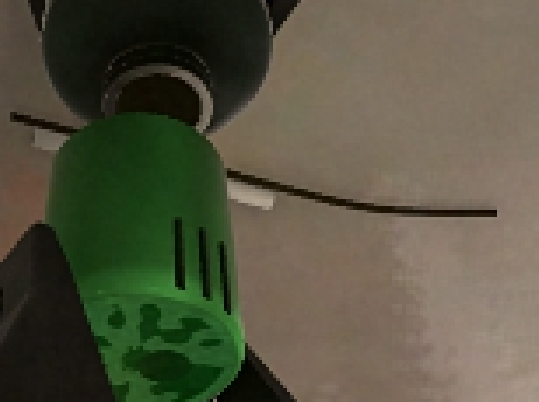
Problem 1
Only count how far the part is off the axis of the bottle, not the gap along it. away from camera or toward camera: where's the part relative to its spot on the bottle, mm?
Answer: toward camera, 1.9 mm
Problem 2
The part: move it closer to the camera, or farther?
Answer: Farther
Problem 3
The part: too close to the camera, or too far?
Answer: Too close
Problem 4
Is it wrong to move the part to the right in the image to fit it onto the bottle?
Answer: No
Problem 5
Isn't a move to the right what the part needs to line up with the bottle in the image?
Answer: Yes
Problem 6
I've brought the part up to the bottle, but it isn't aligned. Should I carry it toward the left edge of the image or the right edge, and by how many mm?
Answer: The right edge, 4.5 mm
